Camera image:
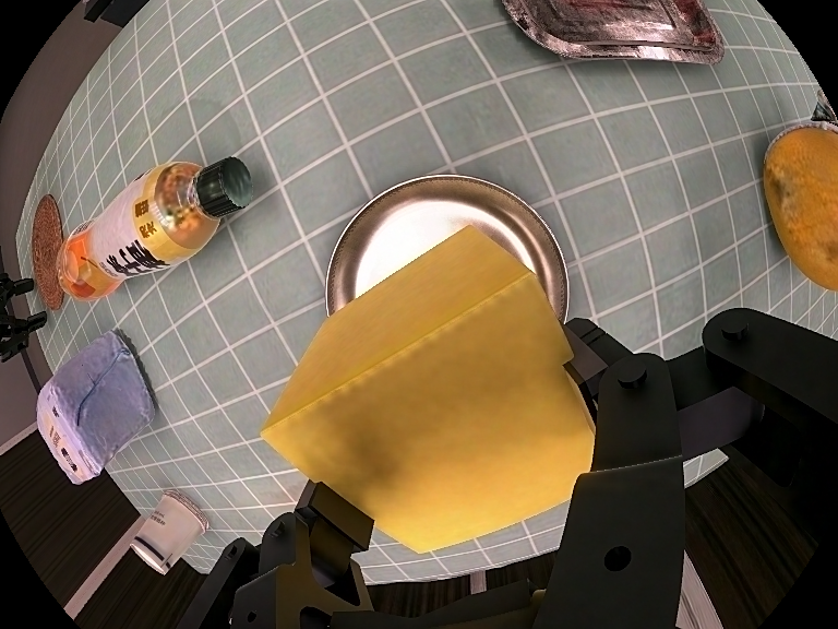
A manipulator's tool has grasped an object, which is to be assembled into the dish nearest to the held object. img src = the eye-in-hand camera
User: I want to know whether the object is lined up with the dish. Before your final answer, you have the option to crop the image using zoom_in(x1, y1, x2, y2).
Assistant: zoom_in(220, 80, 730, 590)
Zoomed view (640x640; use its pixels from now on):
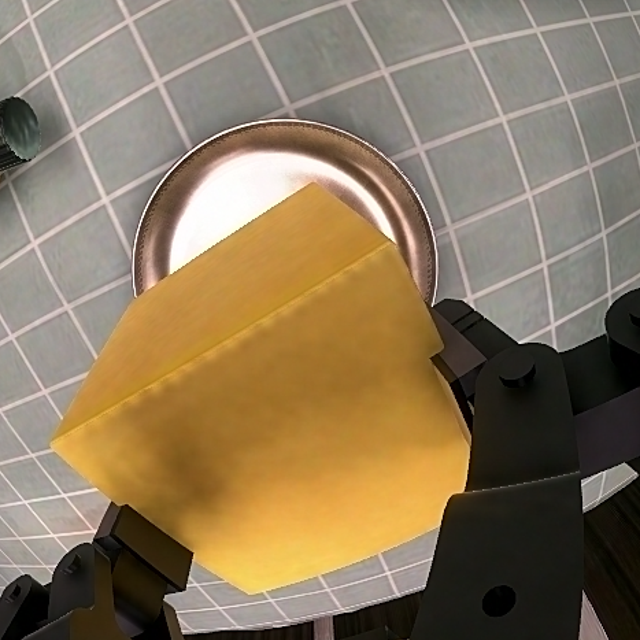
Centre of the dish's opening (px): [283, 281]
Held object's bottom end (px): [276, 327]
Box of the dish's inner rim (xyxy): [135, 123, 431, 414]
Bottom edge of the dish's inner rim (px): [279, 414]
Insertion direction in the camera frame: [0.08, -0.27, 0.96]
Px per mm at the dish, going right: 2.3
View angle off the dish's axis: 14°

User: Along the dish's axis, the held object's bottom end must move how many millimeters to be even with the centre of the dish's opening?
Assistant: Unclear when looking along the axis: roughly 36 to 54 mm. A look from the side would settle it.
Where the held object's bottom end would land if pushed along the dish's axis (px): [278, 295]
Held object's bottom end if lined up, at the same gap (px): [283, 310]

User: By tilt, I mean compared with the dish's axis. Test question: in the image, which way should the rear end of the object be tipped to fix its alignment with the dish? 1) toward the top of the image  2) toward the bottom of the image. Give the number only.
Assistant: 1

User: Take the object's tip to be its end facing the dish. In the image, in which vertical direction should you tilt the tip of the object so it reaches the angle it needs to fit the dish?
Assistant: Down

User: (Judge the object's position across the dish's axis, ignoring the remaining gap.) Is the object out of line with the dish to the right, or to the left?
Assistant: left

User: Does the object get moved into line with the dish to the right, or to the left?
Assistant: right

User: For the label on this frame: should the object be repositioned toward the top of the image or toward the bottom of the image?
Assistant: Top

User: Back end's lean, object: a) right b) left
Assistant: a

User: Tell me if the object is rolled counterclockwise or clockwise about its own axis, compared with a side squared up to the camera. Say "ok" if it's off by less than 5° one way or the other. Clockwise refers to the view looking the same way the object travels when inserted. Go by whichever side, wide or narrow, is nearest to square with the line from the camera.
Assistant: Counterclockwise
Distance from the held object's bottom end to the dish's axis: 6.6 mm
